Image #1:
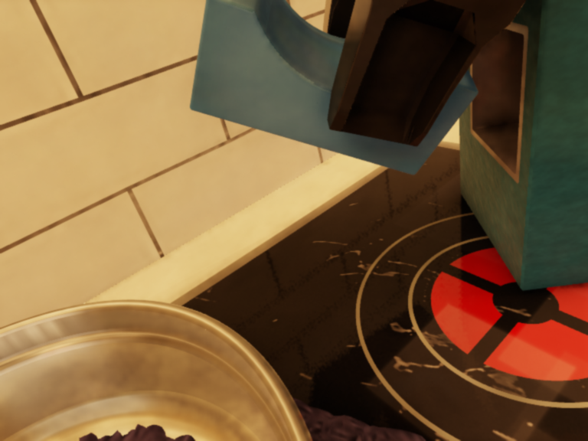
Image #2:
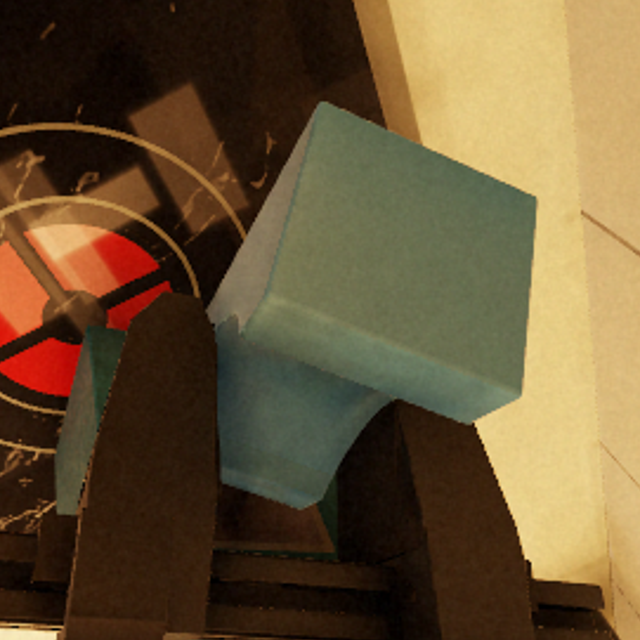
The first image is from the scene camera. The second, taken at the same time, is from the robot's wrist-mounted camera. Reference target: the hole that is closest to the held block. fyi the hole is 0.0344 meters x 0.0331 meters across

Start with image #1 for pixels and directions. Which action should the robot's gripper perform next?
Swing the held block's back end 27.1° toward the bottom of the picture and 17.7° further from the camera, pivoting on its leading end. Twist it 18.0° anticlockwise, as seen from its back end. Then push it straight in.
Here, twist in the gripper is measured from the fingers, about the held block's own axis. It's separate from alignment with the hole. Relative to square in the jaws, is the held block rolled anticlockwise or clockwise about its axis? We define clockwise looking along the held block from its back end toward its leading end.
clockwise
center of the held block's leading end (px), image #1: (433, 105)
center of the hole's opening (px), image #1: (492, 92)
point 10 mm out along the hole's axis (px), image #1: (453, 100)
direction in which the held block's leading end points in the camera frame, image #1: [0.95, 0.24, 0.21]
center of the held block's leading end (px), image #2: (247, 417)
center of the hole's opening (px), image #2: (223, 476)
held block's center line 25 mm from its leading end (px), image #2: (294, 368)
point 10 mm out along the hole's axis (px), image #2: (239, 439)
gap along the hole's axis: 15.3 mm
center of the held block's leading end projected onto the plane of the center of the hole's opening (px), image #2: (222, 474)
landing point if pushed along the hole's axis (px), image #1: (492, 93)
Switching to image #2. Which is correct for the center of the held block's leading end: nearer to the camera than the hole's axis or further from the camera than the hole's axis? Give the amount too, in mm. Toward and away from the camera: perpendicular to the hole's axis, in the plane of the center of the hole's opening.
further, 0.2 mm
